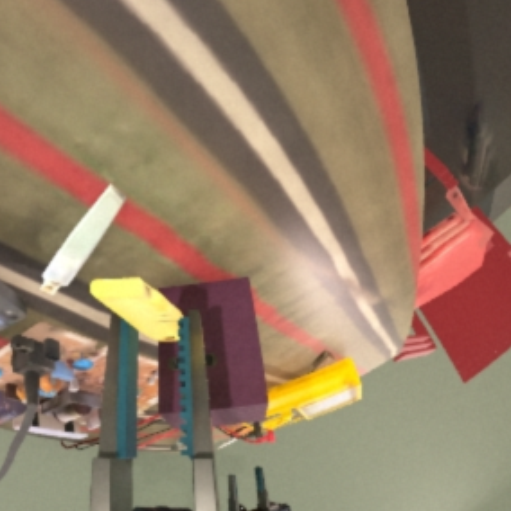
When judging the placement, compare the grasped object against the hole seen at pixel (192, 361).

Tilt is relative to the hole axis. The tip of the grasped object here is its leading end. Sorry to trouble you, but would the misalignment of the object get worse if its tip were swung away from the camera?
Yes
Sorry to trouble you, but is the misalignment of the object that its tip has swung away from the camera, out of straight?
Yes
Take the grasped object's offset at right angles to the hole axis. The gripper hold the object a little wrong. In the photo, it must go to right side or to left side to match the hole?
Right side
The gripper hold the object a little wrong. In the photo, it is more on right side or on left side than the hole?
Left side
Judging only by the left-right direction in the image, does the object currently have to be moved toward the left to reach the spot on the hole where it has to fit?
No
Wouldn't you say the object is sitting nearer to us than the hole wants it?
No
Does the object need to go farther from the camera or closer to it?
Closer to the camera, by 7 mm.
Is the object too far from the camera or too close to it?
Too far from the camera, by 7 mm.
